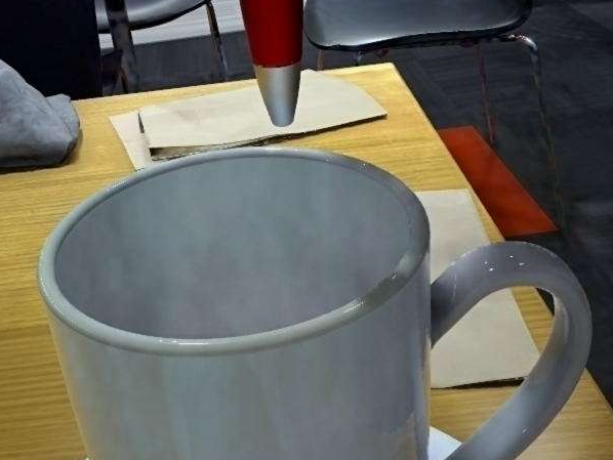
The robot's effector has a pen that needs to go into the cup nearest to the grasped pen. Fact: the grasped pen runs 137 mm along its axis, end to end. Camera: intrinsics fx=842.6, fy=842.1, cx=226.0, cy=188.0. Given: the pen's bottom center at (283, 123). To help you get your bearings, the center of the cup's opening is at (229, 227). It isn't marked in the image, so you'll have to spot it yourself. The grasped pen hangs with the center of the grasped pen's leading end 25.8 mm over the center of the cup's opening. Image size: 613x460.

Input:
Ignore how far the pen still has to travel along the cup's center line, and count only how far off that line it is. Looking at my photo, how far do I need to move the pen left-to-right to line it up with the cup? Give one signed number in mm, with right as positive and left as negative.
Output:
-14.4 mm
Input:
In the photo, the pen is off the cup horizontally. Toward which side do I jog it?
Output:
The left side
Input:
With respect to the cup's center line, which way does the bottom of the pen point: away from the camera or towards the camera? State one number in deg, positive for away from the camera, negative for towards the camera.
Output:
1
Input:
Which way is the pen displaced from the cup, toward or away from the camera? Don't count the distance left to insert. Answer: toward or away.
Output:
toward
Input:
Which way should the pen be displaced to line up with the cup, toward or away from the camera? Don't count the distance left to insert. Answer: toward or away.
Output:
away
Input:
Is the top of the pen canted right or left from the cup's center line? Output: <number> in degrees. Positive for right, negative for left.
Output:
0
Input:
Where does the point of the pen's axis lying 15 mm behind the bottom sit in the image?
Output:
(276, 57)
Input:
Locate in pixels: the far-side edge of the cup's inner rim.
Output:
(225, 153)
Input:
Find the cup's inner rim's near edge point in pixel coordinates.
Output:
(234, 336)
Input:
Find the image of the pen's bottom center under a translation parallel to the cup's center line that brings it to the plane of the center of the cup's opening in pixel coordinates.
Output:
(292, 228)
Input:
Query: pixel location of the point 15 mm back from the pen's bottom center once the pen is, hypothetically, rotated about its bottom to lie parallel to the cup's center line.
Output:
(276, 56)
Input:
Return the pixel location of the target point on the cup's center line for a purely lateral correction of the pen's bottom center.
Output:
(215, 125)
